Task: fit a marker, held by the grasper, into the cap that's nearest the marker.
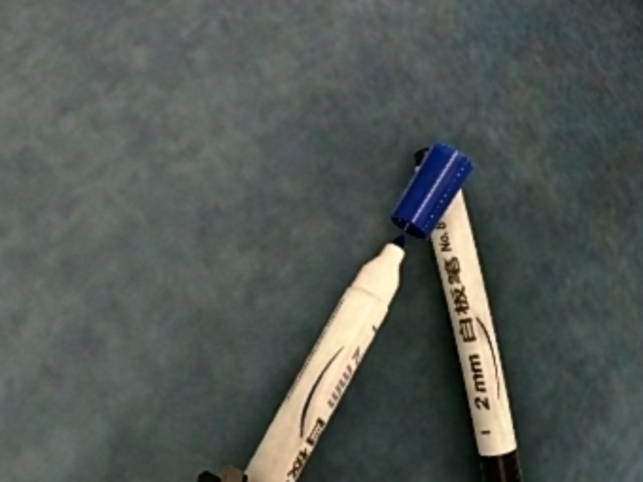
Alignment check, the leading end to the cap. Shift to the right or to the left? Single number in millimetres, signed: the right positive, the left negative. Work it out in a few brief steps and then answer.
Leading end at (402, 235), cap at (408, 227)
Gap along the axis ≈ 4.0 mm
Pushed straight in, it lands at (408, 226)
Its miss has a component of 0.9 px to the left
Scale that way ≈ 3.02 px/mm
Offset = 0.9 / 3.02 = 0.3 mm
Answer: 0.3
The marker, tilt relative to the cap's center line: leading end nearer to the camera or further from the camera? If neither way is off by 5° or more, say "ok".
further
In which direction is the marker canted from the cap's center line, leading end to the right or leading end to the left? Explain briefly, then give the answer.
Leading end at (402, 235)
50 mm back along its center line: (332, 362)
If it were straight, that would be at (325, 363)
The difference has a component of 5.5 px to the right
At about 3.14 px/mm, that's 5.5 / 3.14 = 1.8 mm
Its tail end leans asin(1.8 / 50) = 2° that way, so its leading end points to the left
Answer: left
